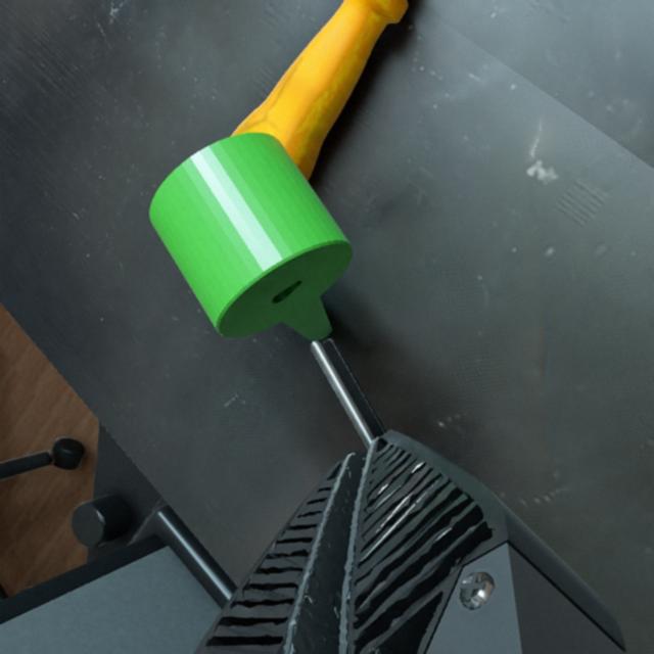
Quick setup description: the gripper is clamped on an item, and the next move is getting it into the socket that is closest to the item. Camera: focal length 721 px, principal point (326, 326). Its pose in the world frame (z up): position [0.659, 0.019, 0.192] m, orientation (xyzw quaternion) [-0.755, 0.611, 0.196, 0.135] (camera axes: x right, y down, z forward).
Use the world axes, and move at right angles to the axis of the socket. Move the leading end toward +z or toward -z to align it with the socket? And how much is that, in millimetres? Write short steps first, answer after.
Move to the right ≈ -0.3 mm, along [0.68, -0.60, -0.42]
Move away from the viewer ≈ 9.2 mm, along [-0.32, 0.28, -0.91]
z: -0.3 × -0.42 + 9.2 × -0.91 = -8.2 mm
Answer: 8.2 mm -z
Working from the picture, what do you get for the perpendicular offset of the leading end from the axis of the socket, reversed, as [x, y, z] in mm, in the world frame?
[-3.1, 2.8, -8.2]
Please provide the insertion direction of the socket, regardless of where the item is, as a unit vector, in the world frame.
[0.67, 0.75, 0.00]
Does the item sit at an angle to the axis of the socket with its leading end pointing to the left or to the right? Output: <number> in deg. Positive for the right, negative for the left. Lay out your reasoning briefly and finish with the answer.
Leading end at (319, 339)
20 mm back along its center line: (367, 423)
If it were straight, that would be at (371, 420)
The difference has a component of 5.6 px to the left
At about 4.99 px/mm, that's 5.6 / 4.99 = 1.1 mm
Its rear end leans asin(1.1 / 20) = 3° that way, so its leading end points to the right
Answer: +3
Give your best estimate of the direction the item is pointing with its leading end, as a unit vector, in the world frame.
[0.70, 0.71, -0.02]
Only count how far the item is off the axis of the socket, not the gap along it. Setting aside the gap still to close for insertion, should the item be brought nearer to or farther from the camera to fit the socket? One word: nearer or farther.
farther
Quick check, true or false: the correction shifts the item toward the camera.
False
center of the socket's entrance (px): (287, 292)
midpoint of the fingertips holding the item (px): (383, 453)
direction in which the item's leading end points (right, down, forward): [-0.48, -0.84, 0.24]
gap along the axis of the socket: 15.2 mm
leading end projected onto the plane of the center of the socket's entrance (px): (281, 280)
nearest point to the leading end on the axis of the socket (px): (323, 348)
